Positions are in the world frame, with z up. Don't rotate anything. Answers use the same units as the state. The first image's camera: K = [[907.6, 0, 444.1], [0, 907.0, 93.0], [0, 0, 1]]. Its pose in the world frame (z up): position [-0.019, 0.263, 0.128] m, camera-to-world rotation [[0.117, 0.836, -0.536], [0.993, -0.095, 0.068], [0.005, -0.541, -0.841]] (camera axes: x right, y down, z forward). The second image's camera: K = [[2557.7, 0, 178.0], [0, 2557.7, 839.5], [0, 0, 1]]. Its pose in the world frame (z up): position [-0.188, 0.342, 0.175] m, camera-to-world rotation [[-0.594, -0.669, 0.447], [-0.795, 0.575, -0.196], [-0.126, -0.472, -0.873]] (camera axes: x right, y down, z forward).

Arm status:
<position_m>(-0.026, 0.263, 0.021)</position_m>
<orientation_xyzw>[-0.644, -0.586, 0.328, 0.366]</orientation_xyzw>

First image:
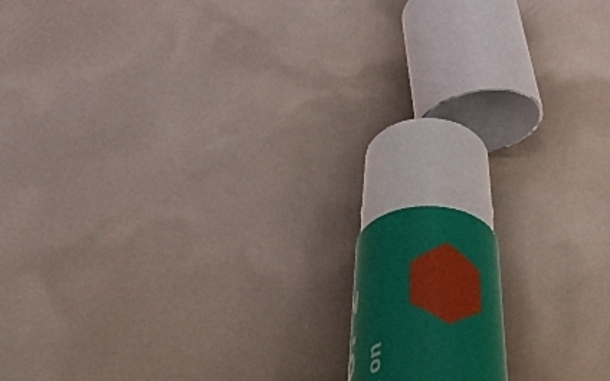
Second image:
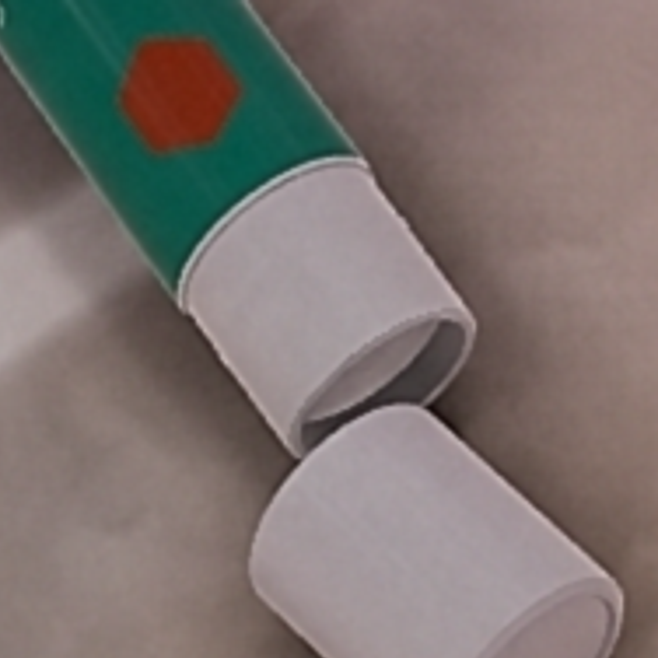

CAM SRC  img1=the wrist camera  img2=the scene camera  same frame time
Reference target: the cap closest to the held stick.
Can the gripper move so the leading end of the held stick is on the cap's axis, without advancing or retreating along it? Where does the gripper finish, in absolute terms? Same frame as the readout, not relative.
(-0.026, 0.272, 0.019)
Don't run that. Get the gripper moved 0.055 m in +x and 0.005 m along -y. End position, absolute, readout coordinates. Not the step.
(0.029, 0.258, 0.021)
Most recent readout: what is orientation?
[-0.644, -0.586, 0.328, 0.366]
